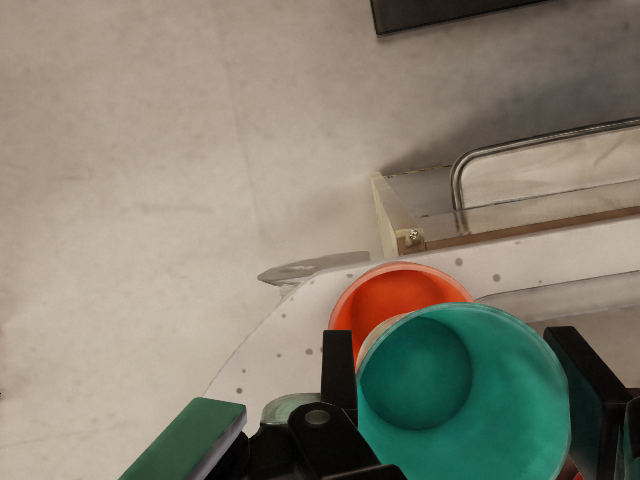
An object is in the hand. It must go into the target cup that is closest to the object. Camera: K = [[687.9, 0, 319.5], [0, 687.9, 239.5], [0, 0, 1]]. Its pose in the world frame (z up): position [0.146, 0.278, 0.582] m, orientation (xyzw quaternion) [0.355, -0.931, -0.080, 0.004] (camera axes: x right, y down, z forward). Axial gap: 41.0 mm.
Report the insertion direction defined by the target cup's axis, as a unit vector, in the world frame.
[0.00, 0.00, -1.00]
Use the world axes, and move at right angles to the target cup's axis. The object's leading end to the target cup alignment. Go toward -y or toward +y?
+y
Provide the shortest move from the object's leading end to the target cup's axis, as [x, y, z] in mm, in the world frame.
[-2.1, 1.8, 0.0]
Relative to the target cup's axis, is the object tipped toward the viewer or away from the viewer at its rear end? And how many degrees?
11 degrees toward
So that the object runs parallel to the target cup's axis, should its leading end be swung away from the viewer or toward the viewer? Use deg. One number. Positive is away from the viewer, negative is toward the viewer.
-11
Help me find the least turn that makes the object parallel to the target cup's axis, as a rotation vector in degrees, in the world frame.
[-11, -5, 0]
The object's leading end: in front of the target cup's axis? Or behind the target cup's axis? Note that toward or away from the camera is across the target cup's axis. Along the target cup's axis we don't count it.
In front
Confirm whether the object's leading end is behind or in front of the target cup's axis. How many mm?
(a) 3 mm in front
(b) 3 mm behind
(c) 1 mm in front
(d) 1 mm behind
a
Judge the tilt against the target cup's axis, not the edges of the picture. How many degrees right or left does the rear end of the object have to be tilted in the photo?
7° left.
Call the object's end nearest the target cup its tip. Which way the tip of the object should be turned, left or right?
It should be turned to the right.
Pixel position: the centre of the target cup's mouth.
(405, 341)
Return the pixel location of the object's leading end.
(414, 372)
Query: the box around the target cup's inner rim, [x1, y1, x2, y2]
[332, 270, 478, 410]
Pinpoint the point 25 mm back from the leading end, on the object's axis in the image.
(428, 384)
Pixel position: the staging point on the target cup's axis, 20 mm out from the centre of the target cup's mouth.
(410, 358)
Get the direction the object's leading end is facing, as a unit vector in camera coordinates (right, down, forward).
[-0.02, 0.05, 1.00]
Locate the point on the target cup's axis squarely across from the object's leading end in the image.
(415, 380)
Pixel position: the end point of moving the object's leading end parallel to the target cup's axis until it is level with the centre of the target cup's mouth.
(404, 334)
